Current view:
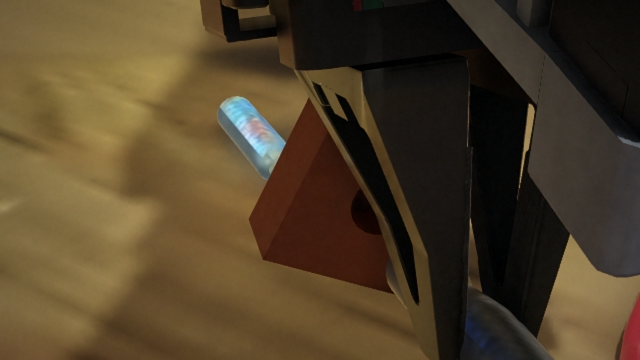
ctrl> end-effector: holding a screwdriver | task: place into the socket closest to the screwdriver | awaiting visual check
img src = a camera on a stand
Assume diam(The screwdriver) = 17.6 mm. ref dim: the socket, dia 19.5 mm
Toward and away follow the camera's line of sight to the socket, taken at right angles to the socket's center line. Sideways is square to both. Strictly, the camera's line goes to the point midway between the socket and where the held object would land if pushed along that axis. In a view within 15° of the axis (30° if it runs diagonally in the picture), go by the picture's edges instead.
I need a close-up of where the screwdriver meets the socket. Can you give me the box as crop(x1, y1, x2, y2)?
crop(280, 90, 550, 360)
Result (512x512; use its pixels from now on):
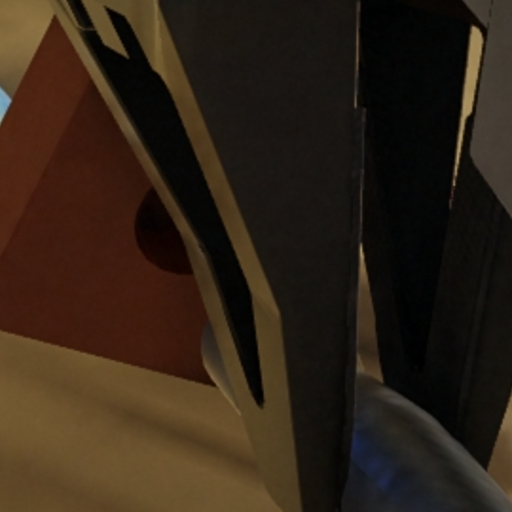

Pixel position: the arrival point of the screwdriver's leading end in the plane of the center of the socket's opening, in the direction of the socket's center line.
(201, 236)

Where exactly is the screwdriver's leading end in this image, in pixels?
(258, 338)

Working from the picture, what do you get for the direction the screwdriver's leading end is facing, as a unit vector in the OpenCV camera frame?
[-0.29, -0.30, 0.91]

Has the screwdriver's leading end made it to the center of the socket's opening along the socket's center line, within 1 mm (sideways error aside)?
No

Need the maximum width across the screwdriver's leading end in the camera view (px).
122 px

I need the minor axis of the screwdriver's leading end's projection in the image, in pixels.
104 px

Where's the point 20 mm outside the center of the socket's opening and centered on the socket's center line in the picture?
(240, 292)

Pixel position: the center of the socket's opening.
(198, 218)

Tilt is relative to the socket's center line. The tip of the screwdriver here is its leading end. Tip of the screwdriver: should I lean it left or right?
Right.

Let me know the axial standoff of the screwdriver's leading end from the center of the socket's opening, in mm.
27 mm

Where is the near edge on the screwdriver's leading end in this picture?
(230, 292)

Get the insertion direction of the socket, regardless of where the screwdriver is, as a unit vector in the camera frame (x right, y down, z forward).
[-0.24, -0.50, 0.83]

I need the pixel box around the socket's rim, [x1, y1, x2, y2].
[135, 161, 260, 274]

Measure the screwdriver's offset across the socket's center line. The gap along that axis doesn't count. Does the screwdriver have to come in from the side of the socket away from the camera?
Yes

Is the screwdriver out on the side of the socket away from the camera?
Yes

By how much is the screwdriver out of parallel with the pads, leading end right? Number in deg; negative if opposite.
-3

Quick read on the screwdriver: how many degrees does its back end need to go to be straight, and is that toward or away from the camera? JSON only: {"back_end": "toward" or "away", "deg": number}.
{"back_end": "away", "deg": 9}

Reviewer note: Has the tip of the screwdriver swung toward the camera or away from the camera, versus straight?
The tip has swung 9° away from the camera.
